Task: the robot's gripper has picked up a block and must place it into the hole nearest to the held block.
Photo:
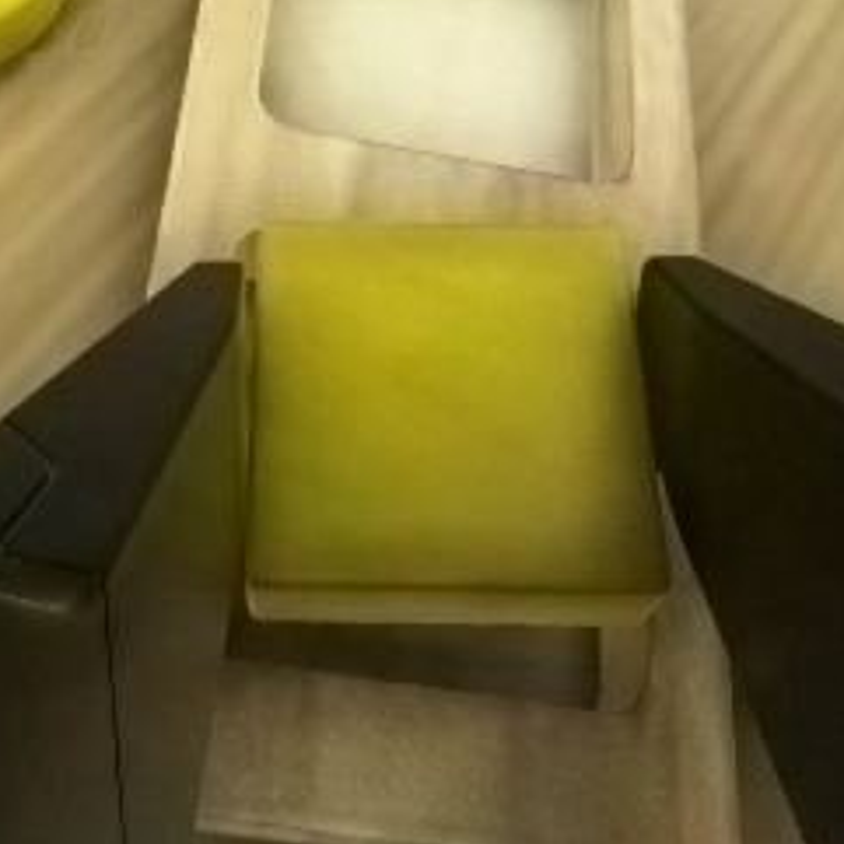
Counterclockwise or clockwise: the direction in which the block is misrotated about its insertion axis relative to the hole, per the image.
counterclockwise
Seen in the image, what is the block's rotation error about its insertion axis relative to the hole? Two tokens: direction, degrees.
anticlockwise 5.3
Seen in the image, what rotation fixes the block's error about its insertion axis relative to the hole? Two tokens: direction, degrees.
clockwise 5.3
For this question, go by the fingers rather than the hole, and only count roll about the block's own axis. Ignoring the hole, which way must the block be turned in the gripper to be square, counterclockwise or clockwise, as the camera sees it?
It must be turned counterclockwise in the gripper.
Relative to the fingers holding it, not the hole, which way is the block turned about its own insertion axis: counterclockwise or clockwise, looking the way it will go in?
Clockwise
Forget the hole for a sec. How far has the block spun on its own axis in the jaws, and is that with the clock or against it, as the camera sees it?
1.7 degrees with the clock
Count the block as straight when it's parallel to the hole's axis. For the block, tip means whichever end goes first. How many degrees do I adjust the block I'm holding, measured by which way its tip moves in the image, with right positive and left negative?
-8.8°
